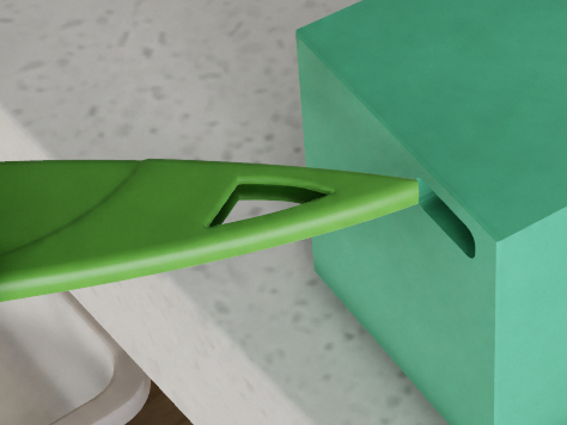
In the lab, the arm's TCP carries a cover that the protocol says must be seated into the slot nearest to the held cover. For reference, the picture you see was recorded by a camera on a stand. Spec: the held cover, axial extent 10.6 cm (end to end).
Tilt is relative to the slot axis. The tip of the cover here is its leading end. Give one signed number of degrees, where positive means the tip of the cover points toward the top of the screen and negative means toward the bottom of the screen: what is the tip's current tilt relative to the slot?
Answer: -22
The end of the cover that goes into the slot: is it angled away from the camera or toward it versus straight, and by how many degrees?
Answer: Toward the camera, 16°
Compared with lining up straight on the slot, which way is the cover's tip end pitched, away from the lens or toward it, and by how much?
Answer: Toward the lens, 16°
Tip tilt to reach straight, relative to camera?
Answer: 16° away from the camera.
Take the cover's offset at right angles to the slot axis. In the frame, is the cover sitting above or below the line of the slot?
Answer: Above
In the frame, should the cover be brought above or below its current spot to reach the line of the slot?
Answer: Below
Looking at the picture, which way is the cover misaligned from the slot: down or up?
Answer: Up
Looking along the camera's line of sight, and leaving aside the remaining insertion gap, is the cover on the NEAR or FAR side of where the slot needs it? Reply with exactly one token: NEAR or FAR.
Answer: NEAR
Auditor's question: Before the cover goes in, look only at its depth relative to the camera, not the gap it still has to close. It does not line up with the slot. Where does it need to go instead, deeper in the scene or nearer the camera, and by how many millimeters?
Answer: Deeper in the scene, 9.3 mm
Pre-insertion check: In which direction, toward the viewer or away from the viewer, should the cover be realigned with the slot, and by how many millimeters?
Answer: Away from the viewer, 9.3 mm
